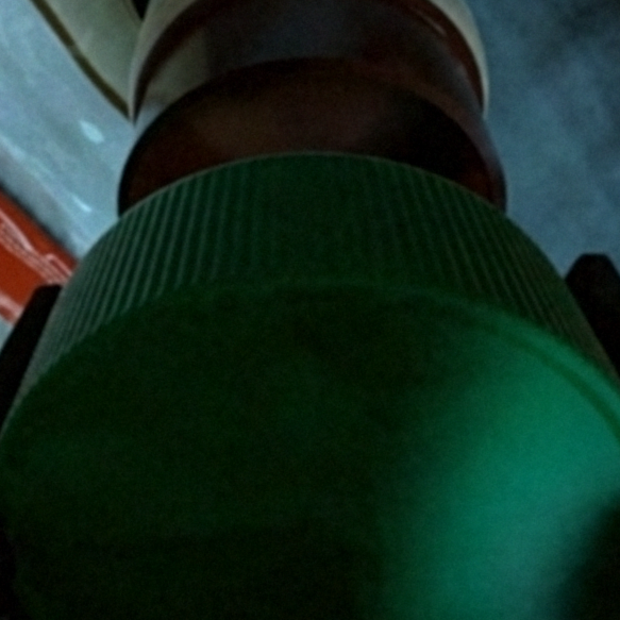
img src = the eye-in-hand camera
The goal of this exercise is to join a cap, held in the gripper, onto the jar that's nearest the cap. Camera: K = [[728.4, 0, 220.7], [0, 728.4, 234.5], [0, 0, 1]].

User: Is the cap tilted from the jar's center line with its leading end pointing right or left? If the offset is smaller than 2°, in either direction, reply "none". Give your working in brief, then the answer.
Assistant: Leading end at [306, 395]
20 mm back along its center line: [312, 523]
If it were straight, that would be at [310, 550]
The difference has a component of 2.8 px right
At about 9.44 px/mm, that's 2.8 / 9.44 = 0.3 mm
Its back end leans asin(0.3 / 20) = 1° that way, so its leading end points left
=> none
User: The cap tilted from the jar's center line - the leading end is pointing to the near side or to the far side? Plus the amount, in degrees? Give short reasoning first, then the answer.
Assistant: If it were straight, the cap would be seen about 55° from end-on
It's seen about 41° from end-on
Its back end leans 55 - 41 = 14° to the near side, so its leading end points to the far side
=> Far side, 14°
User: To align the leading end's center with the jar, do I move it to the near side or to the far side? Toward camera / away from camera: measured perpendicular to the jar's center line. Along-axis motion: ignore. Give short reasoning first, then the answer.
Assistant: Leading end at [306, 395], jar at [306, 229]
Gap along the axis ≈ 27.4 mm
Pushed straight on, it lands at [302, 248]
Its miss has a component of 19.5 px to the far side
Scale that way ≈ 4.74 px/mm
Offset = 19.5 / 4.74 = 4.1 mm
=> Near side
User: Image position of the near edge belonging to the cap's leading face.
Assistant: [297, 150]
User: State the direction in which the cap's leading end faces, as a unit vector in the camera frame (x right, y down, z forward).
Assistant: [0.07, -0.47, 0.88]
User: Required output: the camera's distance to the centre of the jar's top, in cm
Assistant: 11.2 cm
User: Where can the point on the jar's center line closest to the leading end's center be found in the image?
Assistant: [310, 376]
